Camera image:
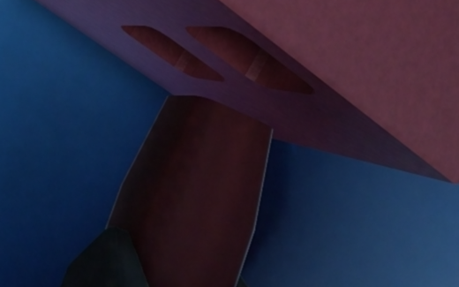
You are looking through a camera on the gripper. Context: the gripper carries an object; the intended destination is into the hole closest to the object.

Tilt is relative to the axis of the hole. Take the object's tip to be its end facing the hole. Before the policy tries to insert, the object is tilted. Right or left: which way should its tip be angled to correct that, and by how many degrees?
Right, 10.6 degrees

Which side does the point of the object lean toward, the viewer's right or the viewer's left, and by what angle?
The viewer's left, 10.6°

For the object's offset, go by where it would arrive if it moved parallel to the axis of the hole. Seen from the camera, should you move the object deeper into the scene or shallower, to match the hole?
Deeper

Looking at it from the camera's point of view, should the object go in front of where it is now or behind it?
behind

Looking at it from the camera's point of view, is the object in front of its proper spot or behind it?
front
